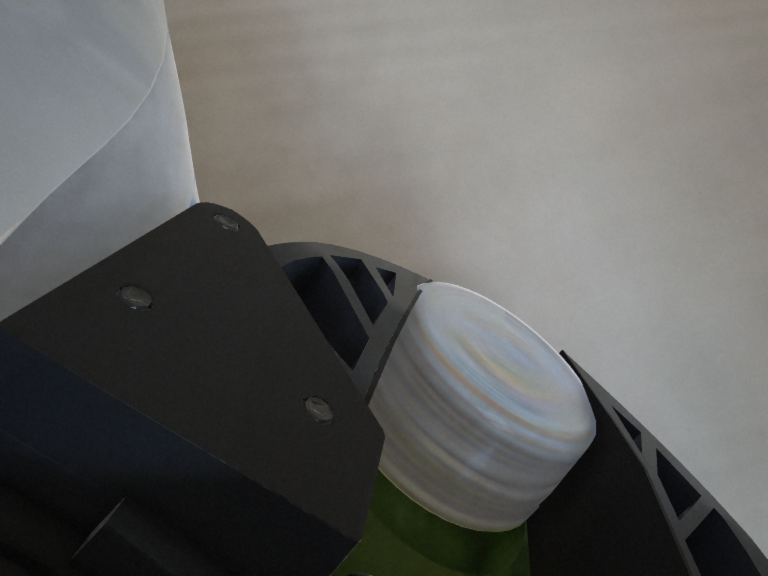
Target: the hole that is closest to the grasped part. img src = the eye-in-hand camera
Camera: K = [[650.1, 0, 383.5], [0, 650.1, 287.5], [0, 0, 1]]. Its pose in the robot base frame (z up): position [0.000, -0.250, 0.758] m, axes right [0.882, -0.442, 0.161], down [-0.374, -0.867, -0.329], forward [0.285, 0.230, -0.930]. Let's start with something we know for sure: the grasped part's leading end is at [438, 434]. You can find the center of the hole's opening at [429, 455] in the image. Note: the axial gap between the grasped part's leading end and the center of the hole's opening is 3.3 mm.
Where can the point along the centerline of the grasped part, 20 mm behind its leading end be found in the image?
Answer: [504, 355]

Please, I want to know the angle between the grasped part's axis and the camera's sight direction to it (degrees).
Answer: 59 degrees

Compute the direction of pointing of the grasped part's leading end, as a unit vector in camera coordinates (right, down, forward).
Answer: [-0.52, 0.75, 0.40]

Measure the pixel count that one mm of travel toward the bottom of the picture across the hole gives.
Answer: 5.7

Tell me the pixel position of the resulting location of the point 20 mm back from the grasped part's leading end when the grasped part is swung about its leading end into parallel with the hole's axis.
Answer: [511, 361]

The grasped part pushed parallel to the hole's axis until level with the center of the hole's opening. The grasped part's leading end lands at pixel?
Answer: [427, 445]

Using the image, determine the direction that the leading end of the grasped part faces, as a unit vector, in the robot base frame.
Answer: [-0.63, -0.33, -0.71]

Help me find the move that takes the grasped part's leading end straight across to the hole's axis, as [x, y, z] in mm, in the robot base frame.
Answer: [-0.9, -1.7, 1.5]

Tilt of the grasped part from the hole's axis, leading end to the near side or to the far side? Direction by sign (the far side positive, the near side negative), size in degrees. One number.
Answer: 0

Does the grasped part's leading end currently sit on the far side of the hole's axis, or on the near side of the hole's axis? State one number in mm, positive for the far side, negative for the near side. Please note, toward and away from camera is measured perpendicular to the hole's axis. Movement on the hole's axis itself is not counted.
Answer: 1.9

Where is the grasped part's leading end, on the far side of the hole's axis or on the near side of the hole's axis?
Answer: far side

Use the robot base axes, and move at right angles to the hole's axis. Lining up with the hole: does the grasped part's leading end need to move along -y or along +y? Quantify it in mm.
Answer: -y, 1.7 mm

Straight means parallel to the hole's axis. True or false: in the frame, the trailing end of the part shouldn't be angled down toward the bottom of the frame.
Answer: False

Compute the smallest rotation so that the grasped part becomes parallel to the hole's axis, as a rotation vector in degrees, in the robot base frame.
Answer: [3, 1, -3]

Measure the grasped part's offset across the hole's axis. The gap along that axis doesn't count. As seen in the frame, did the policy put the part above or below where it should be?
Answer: Above

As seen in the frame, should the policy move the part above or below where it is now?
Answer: Below
